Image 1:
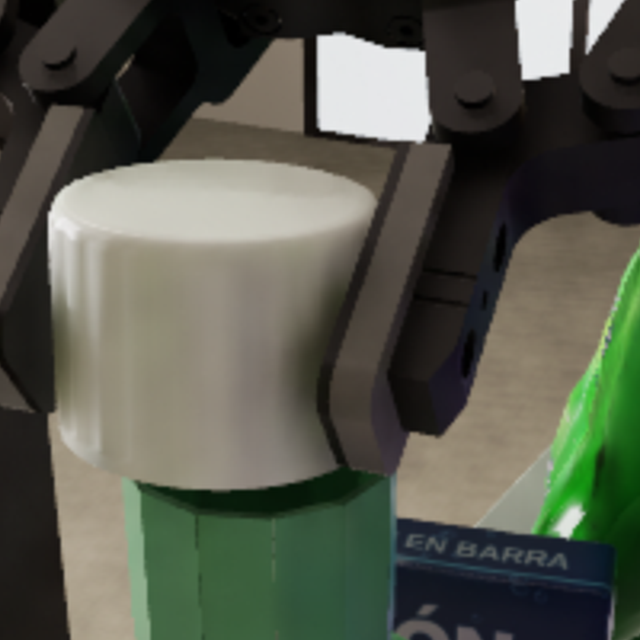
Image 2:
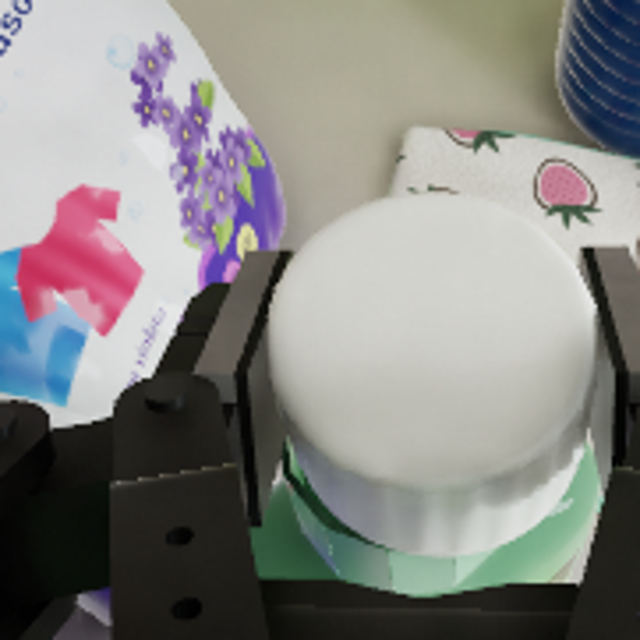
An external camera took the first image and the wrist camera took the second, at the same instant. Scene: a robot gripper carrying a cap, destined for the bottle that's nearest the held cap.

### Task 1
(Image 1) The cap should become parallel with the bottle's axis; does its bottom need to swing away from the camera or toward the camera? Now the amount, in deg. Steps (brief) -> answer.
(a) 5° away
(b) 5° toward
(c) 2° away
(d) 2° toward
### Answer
Bottom at (217, 422)
30 mm back along its center line: (216, 209)
If it were straight, that would be at (208, 212)
The difference has a component of 2.7 px away from the camera
At about 2.49 px/mm, that's 2.7 / 2.49 = 1.1 mm
Its top leans asin(1.1 / 30) = 2° that way, so its bottom points toward the camera
So: c

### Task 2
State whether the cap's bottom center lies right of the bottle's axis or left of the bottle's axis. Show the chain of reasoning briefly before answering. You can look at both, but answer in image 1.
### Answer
Bottom at (217, 422), bottle at (260, 449)
Gap along the axis ≈ 3.2 mm
Pushed straight on, it lands at (218, 443)
Its miss has a component of 41.3 px left
Scale that way ≈ 7.33 px/mm
Offset = 41.3 / 7.33 = 5.6 mm
So: left

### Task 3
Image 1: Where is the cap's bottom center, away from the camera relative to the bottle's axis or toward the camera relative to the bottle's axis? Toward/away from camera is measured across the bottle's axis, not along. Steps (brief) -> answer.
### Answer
Image 1: bottom at (217, 422), bottle at (260, 449)
Image 2: bottom at (437, 413), bottle at (397, 422)
Let g be the gap along the axis, d the offset away from image 1's camera, and s the offset to the right in image 1
s ≈ -5.6 mm
In image 1 it looks 3.8 mm out along the axis: 0.88 g + 0.47 d + 0.01 s = 3.8
In image 2 it looks 0.7 mm out along the axis: 0.35 g - 0.89 d - 0.28 s = 0.7
Solving: g = 3.2 mm, d = 2.2 mm
So: away
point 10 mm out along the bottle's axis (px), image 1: (258, 383)
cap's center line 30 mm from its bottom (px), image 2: (432, 337)
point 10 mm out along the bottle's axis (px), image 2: (394, 396)
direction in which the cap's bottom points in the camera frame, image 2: [0.09, 0.54, 0.84]
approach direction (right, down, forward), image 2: [0.07, 0.58, 0.81]
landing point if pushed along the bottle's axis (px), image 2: (437, 421)
